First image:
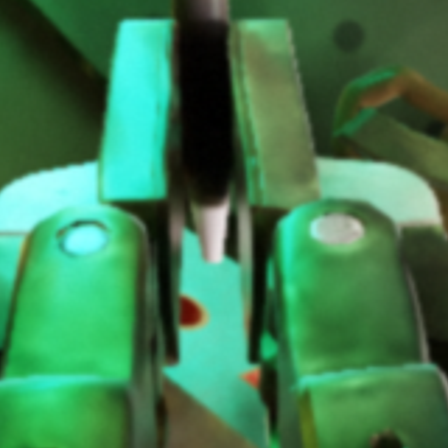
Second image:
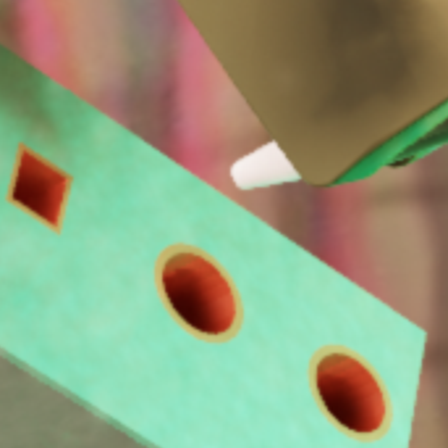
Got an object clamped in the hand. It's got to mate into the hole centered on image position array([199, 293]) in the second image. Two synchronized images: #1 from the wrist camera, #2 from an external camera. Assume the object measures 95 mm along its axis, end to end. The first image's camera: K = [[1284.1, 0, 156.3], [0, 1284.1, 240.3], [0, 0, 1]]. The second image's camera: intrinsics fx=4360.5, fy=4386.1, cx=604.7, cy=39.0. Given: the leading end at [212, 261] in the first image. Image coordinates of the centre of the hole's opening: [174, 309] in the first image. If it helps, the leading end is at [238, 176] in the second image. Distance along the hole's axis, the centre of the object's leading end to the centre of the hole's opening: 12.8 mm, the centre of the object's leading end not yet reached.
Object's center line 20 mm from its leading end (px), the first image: [204, 113]
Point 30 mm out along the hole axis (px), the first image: [208, 113]
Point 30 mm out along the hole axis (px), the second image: [434, 178]
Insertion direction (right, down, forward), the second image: [-0.73, 0.36, 0.59]
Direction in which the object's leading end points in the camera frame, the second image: [-0.86, 0.31, 0.41]
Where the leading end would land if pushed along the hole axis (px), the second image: [141, 226]
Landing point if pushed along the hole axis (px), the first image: [196, 342]
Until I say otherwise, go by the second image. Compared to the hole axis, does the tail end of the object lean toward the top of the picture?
No
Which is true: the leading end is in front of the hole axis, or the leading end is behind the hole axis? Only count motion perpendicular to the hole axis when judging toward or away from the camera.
In front
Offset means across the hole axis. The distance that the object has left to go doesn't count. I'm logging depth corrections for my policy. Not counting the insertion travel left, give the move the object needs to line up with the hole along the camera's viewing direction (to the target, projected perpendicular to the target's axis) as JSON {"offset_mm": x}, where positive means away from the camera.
{"offset_mm": 3.0}
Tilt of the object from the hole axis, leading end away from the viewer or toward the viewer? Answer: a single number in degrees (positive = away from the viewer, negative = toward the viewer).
-12
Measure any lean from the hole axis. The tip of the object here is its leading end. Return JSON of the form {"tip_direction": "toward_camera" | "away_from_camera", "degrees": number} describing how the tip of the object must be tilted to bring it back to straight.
{"tip_direction": "away_from_camera", "degrees": 12}
